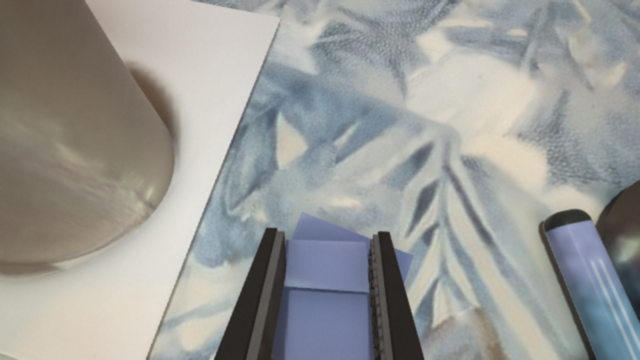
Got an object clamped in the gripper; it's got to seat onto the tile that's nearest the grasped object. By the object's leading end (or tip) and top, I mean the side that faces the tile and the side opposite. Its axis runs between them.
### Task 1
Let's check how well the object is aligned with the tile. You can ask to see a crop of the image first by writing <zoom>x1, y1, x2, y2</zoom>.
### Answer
<zoom>210, 40, 530, 360</zoom>
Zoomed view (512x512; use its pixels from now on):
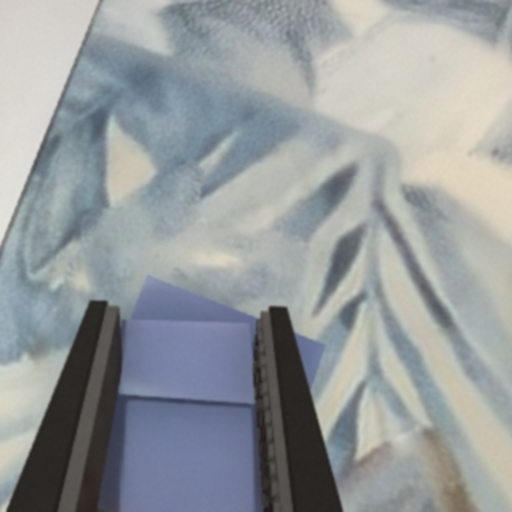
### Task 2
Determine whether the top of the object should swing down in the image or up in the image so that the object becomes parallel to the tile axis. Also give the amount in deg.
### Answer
Hard to tell from this view: somewhere between 21° up and 13° down. A closer look or another angle would help.
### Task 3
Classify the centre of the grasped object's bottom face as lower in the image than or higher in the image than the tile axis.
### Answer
Higher
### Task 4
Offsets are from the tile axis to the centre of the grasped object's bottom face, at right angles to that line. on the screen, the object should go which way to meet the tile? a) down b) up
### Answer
a
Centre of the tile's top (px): (198, 412)
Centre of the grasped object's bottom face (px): (188, 361)
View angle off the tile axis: 4°
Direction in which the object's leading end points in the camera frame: [0.04, 0.33, 0.94]
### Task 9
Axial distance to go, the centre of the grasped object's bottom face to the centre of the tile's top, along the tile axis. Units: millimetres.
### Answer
Unclear when looking along the axis: probably 0 to 16 mm. A look from the side would help.
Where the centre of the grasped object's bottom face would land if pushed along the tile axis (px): (189, 366)
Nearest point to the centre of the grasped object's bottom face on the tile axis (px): (198, 410)
